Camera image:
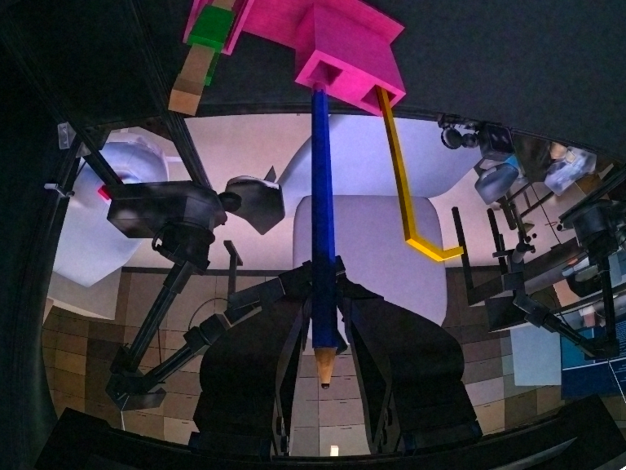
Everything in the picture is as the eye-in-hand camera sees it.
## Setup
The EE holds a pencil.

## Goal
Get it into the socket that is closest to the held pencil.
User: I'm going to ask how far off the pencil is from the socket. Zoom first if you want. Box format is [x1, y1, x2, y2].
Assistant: [270, 30, 370, 130]
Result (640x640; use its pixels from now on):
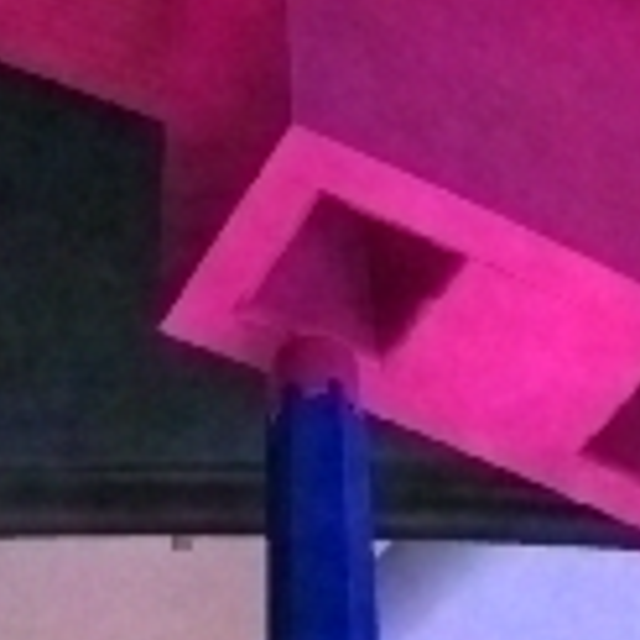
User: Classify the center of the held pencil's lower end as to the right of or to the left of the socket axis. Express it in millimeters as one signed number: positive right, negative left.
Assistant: -4.8
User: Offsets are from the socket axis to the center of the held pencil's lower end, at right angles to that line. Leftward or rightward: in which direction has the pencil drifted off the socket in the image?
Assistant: Leftward
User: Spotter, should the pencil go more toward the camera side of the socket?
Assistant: Yes
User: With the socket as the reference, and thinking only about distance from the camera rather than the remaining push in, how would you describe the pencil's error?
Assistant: Further from the camera than the target
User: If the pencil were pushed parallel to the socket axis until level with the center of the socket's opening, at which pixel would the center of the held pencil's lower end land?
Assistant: (312, 332)
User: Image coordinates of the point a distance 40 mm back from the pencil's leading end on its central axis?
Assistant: (321, 578)
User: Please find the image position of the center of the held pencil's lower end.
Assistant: (314, 366)
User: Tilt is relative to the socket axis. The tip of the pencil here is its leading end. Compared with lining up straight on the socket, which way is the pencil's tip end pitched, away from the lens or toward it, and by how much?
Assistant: Away from the lens, 5.6°
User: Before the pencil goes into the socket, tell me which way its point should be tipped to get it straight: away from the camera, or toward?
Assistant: Toward
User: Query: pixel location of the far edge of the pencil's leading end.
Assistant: (316, 401)
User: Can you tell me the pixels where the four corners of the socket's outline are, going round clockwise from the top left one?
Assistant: (316, 191), (466, 257), (380, 368), (235, 310)
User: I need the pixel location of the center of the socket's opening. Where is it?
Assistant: (350, 283)
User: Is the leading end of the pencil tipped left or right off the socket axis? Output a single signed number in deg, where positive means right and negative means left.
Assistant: 0.4
